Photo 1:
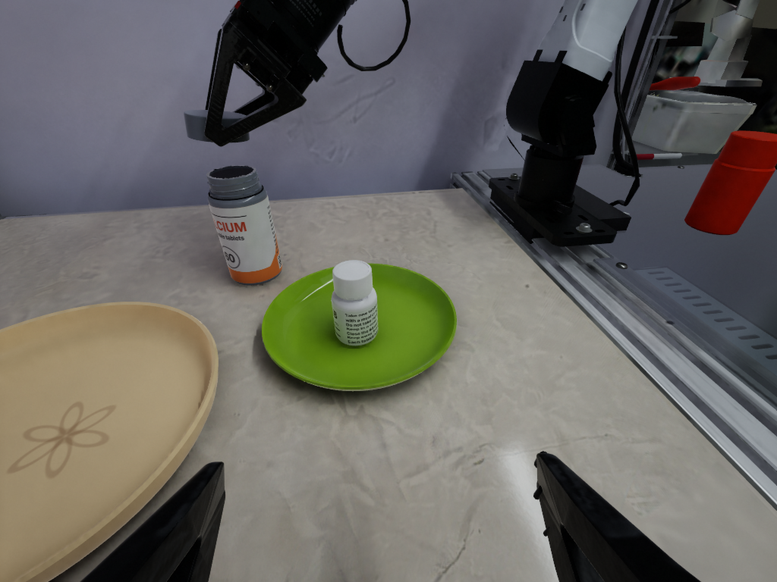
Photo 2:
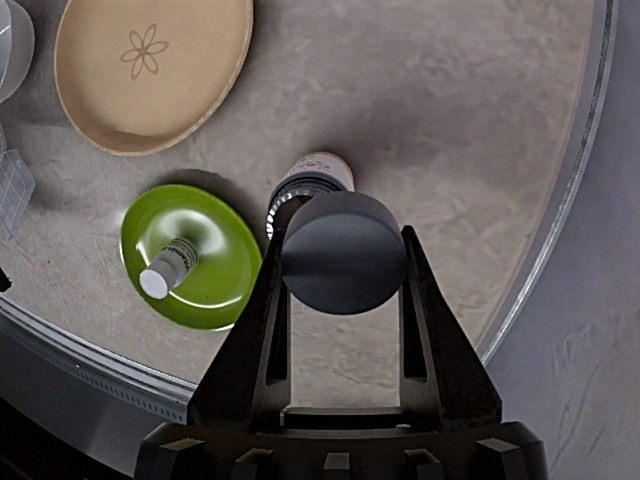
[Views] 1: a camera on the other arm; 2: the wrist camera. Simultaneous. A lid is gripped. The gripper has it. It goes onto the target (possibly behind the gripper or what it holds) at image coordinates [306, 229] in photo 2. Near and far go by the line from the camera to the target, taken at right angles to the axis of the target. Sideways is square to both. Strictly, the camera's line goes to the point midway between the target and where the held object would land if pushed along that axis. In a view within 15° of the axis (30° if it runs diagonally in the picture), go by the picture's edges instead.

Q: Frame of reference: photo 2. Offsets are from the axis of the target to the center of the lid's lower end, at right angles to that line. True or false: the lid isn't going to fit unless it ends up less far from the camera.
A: False
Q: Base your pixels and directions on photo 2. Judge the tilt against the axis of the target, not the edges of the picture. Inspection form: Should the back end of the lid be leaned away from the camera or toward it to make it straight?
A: The back end should be leaned 8° toward the camera.
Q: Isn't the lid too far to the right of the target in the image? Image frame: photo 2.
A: Yes
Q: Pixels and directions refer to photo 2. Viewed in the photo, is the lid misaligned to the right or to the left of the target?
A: Right
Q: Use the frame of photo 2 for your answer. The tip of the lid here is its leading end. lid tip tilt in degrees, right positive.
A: -2
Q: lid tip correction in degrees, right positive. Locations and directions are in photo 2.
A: 2
